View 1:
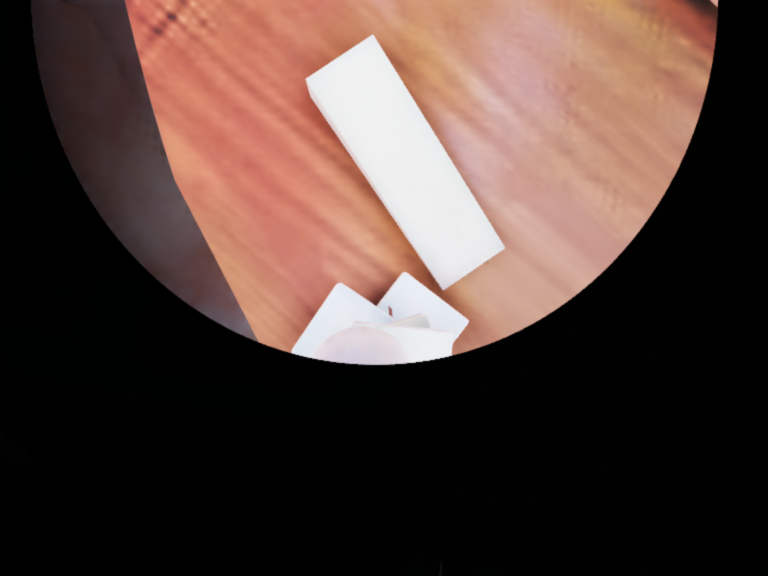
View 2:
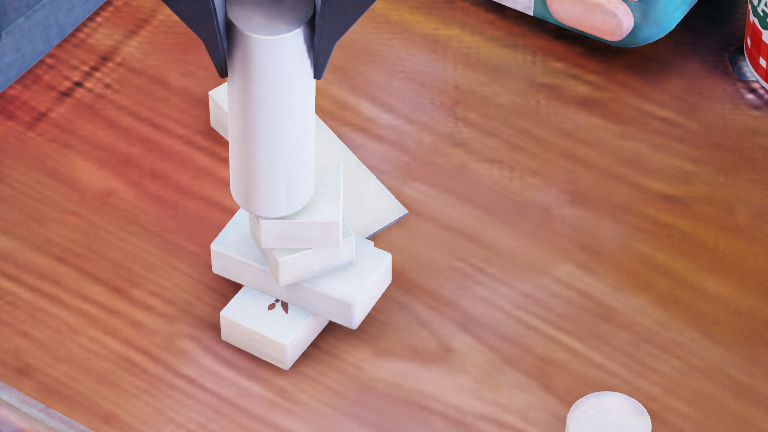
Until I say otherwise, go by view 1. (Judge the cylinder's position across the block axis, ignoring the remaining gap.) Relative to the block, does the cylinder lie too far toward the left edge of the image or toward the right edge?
It lies too far toward the left edge.
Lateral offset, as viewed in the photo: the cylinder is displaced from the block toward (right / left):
Left
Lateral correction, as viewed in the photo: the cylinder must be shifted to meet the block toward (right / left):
Right
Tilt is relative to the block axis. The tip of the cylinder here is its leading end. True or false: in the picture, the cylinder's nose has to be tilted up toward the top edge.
False
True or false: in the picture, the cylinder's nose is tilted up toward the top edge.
True
